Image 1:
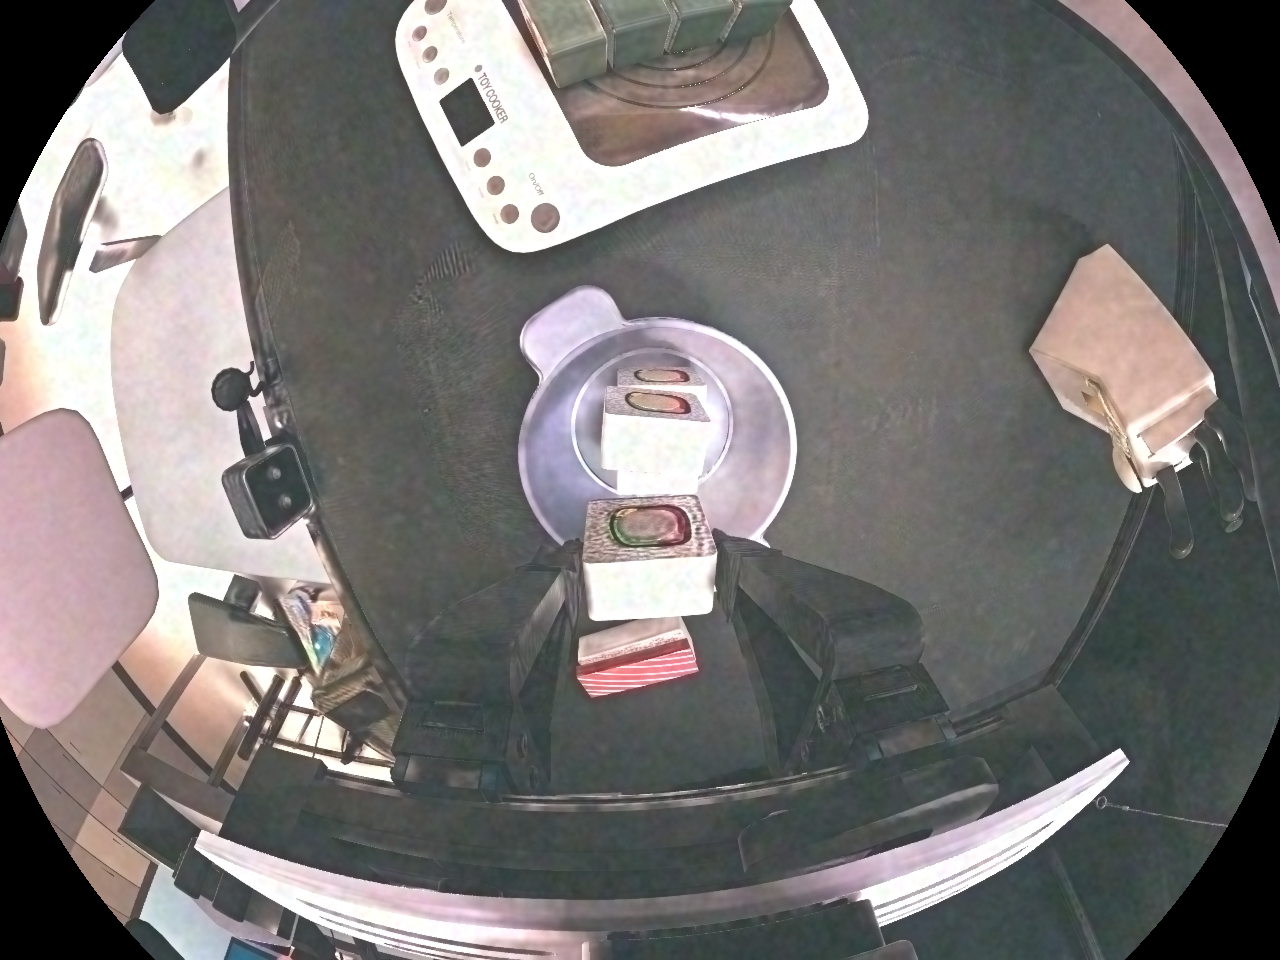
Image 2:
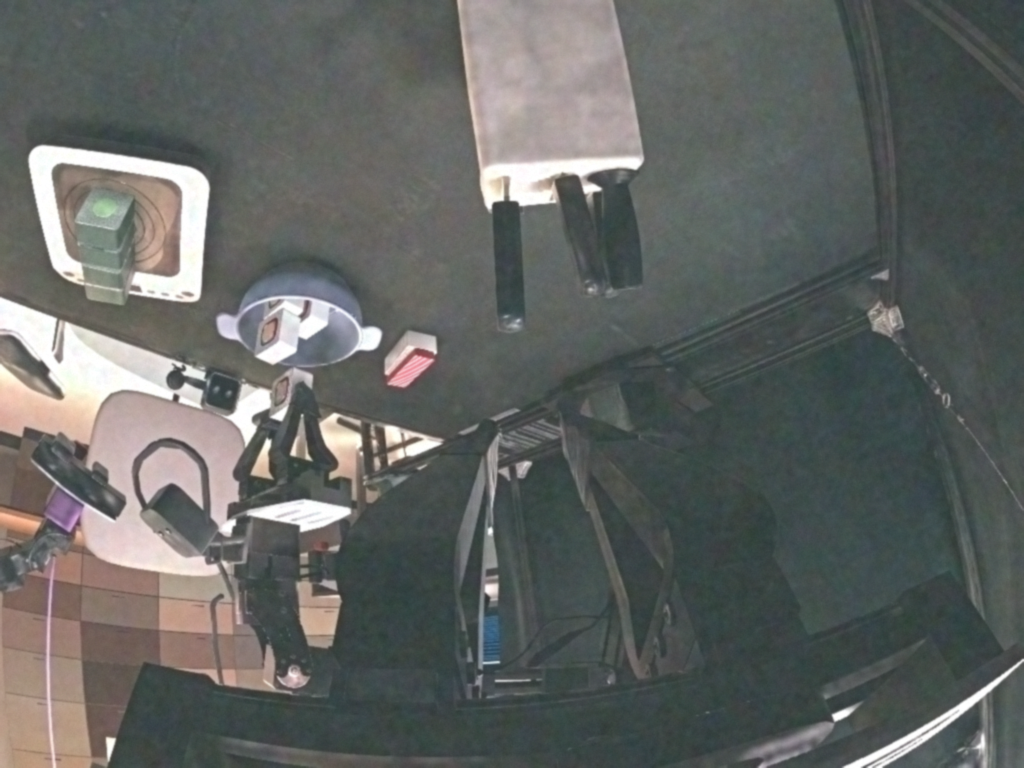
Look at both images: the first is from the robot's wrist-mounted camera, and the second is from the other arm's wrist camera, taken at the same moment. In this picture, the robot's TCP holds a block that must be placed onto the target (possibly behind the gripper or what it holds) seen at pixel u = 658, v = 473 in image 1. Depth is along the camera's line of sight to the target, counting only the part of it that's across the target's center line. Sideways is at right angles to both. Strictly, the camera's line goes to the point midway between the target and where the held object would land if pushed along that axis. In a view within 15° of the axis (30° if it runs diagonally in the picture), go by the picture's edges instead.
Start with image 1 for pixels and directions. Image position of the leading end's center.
[644, 523]
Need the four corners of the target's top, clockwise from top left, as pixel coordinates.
[617, 452], [700, 450], [697, 493], [618, 495]
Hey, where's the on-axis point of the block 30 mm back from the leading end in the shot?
[650, 575]
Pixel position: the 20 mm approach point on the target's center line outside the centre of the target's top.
[663, 495]
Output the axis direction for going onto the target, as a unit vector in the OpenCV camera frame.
[-0.06, -0.45, 0.89]
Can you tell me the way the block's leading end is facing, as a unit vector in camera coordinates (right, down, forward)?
[-0.06, -0.44, 0.90]
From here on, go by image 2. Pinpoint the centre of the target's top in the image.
[307, 328]
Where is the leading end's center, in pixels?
[292, 376]
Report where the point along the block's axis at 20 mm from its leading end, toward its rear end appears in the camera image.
[290, 396]
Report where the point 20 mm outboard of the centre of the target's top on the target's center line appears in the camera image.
[305, 346]
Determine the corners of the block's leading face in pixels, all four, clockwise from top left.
[273, 380], [293, 365], [313, 373], [292, 387]
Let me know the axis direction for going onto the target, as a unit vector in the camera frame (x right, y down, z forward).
[-0.12, -0.89, 0.43]
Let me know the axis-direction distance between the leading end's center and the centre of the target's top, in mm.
48.6 mm
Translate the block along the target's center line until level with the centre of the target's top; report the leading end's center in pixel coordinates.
[297, 331]
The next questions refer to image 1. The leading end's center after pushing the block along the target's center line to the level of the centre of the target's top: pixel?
[636, 464]
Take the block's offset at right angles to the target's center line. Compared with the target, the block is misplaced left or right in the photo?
Left
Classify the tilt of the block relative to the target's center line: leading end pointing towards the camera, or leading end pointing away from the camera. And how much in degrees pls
Away, 1°
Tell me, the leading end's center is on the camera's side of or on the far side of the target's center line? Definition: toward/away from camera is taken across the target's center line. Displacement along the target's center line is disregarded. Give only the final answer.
Camera's side
